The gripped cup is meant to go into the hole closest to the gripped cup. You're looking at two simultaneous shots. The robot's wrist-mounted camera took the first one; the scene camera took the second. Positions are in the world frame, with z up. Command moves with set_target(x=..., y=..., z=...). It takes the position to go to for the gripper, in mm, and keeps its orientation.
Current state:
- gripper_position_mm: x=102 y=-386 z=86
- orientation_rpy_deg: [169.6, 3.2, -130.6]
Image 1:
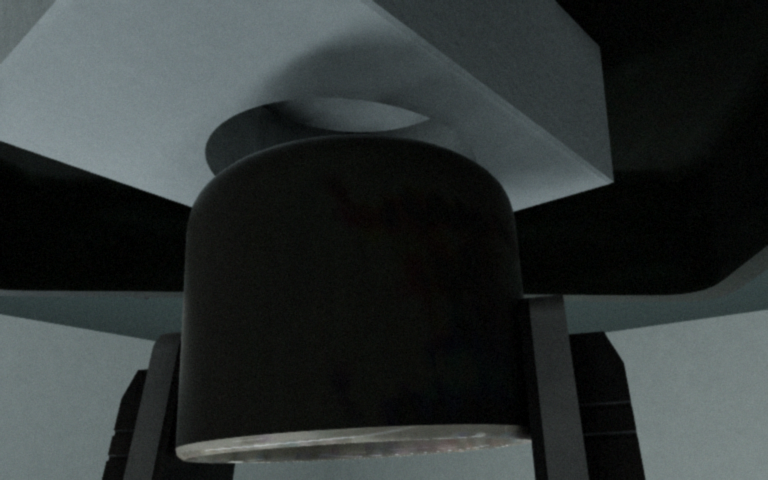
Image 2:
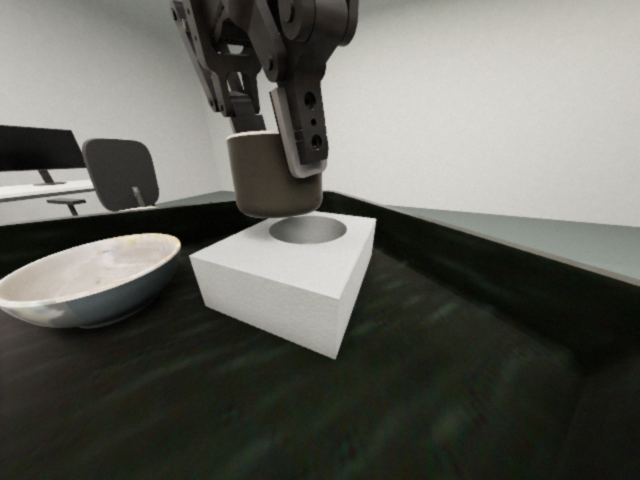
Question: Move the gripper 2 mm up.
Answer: set_target(x=102, y=-386, z=88)

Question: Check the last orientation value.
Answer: [169.6, 3.2, -130.6]

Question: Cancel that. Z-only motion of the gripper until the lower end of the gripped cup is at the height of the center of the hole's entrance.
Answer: set_target(x=102, y=-386, z=72)
